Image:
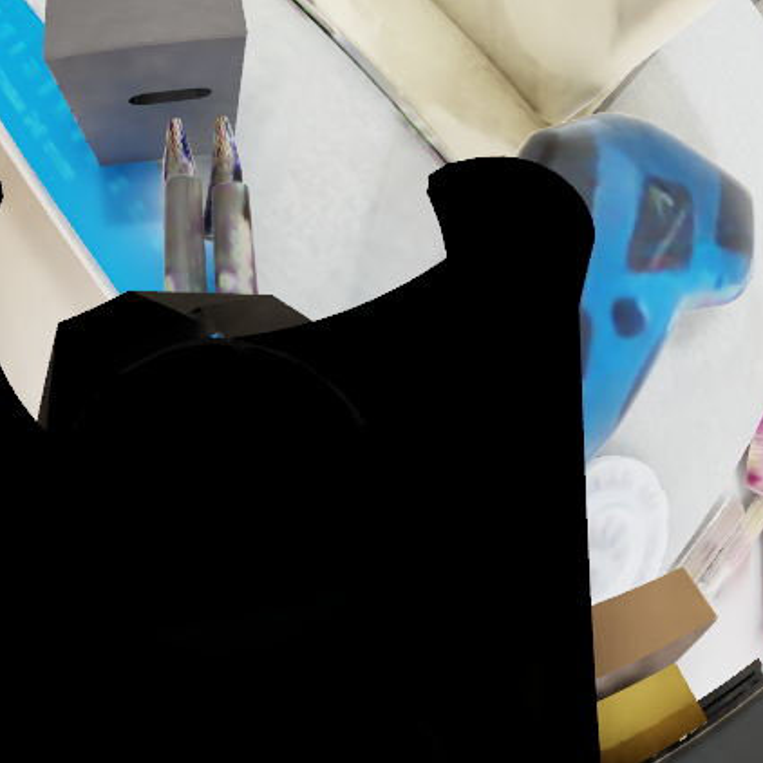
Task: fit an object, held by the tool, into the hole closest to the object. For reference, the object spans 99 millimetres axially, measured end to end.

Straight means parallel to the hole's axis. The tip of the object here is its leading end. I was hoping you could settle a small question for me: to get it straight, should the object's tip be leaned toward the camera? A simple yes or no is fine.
Yes

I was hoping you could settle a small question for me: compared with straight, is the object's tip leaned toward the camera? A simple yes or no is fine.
No

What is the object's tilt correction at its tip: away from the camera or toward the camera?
The tip needs 10° toward the camera.

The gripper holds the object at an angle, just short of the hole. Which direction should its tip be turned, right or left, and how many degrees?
Left, 4 degrees

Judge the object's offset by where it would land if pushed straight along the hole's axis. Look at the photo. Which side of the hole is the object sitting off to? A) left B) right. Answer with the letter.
B

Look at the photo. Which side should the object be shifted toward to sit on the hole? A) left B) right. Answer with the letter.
A

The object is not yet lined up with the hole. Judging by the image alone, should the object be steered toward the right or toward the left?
Toward the left
